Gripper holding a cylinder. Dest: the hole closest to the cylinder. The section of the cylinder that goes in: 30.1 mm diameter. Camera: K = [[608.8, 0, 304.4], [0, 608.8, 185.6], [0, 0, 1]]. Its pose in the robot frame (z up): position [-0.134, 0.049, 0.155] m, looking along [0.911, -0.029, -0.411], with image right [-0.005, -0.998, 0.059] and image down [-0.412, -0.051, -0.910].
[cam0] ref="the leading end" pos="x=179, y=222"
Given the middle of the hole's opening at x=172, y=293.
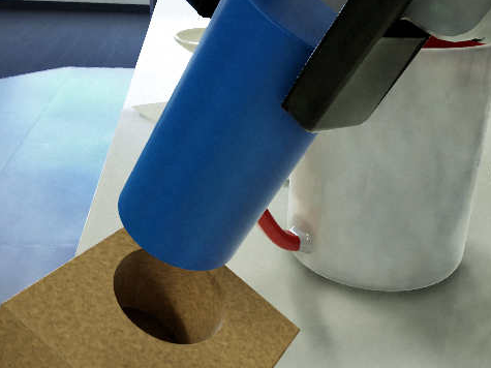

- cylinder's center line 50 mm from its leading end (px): x=286, y=50
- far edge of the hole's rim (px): x=193, y=258
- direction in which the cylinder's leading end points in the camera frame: [-0.52, 0.70, 0.49]
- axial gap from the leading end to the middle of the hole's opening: 25 mm
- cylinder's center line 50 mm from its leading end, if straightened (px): x=285, y=52
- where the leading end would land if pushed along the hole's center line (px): x=139, y=286
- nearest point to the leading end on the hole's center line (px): x=213, y=231

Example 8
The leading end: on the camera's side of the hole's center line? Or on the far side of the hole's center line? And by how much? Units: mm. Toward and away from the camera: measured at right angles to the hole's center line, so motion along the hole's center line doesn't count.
camera's side, 4 mm

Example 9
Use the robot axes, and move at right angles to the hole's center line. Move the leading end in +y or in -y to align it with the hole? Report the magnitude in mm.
-y, 8 mm

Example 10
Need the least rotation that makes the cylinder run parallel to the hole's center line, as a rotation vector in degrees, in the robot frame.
[0, -1, -1]

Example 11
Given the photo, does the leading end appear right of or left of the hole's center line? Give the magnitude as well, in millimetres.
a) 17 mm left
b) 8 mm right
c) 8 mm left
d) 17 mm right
c

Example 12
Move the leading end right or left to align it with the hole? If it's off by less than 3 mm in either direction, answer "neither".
right

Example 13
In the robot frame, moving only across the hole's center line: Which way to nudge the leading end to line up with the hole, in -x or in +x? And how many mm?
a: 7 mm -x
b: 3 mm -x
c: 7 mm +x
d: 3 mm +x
d
